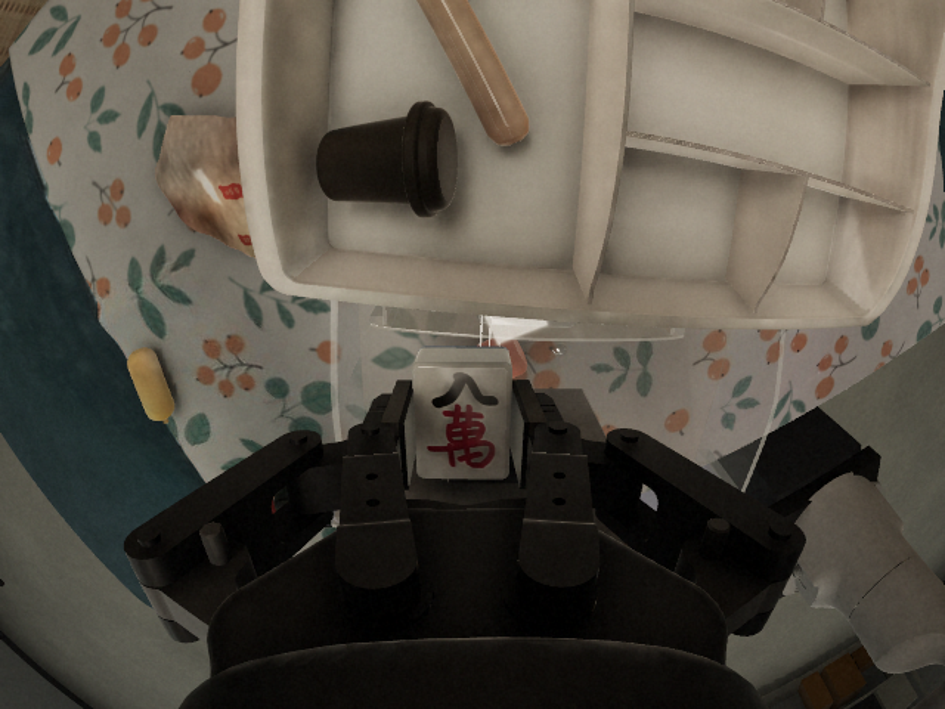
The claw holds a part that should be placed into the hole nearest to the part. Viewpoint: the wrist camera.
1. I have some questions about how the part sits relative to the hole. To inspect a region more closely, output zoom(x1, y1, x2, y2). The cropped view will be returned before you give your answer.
zoom(300, 280, 620, 600)
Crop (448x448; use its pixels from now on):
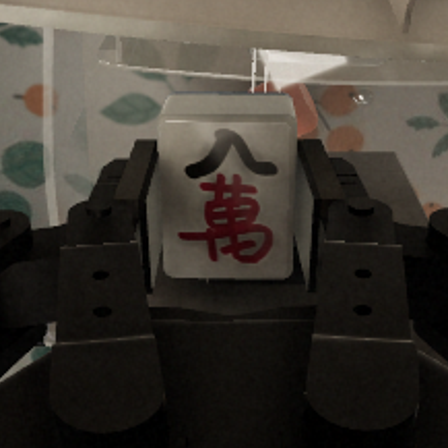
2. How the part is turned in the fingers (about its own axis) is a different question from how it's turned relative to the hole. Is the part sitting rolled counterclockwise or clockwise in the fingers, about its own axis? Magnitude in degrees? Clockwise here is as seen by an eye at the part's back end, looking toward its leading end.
Clockwise, 2°
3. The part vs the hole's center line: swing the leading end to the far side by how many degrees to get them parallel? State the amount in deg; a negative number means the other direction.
7
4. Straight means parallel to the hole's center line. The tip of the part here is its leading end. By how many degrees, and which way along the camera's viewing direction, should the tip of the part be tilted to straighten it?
7° away from the camera
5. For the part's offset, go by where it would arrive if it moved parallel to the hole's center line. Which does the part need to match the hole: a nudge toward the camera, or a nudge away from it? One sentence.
It needs a nudge away from the camera.
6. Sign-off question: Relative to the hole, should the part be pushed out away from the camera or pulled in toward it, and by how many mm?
Out away from the camera, 5.5 mm
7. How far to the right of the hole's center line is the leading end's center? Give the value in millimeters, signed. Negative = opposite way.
-11.3
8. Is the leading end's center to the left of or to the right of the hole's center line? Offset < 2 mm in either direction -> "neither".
Left
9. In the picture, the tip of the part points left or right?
right
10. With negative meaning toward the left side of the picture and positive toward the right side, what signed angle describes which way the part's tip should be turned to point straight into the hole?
-2°
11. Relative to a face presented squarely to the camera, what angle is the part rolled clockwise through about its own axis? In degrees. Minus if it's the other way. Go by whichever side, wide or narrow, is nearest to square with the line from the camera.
2
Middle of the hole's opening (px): (271, 257)
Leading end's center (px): (229, 259)
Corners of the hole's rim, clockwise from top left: (208, 231), (328, 231), (341, 284), (206, 284)
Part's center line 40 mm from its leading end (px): (228, 114)
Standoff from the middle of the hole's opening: 2.6 mm
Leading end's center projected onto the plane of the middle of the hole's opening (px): (229, 267)
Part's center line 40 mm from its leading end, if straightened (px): (232, 122)
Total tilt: 8°
